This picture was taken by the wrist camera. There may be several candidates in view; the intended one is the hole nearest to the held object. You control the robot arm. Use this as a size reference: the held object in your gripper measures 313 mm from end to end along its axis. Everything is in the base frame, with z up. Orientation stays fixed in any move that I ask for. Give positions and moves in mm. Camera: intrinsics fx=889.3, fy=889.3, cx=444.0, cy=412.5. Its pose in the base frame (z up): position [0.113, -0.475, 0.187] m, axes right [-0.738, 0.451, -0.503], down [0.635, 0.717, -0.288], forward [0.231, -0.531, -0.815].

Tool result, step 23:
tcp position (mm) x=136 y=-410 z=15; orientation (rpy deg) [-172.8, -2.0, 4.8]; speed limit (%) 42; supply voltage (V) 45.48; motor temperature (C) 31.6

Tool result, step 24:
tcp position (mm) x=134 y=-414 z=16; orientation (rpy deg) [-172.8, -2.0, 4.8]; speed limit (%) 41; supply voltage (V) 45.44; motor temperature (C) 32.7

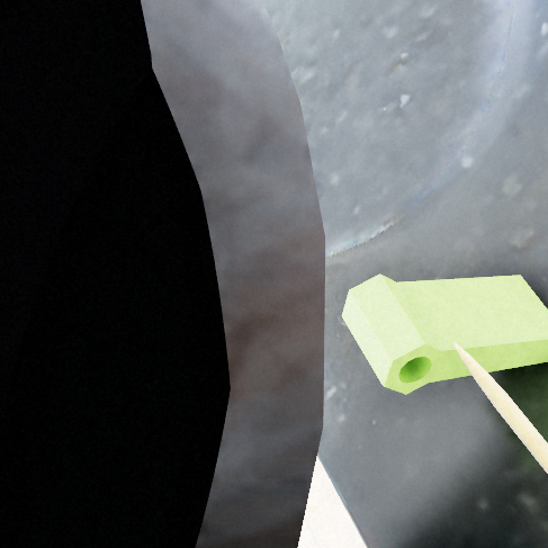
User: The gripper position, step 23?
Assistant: x=136 y=-410 z=15
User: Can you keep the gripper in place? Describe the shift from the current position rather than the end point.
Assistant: x=0 y=0 z=0
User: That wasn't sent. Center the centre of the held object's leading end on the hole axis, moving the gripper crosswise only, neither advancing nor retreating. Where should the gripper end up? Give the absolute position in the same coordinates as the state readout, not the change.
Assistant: x=148 y=-414 z=10
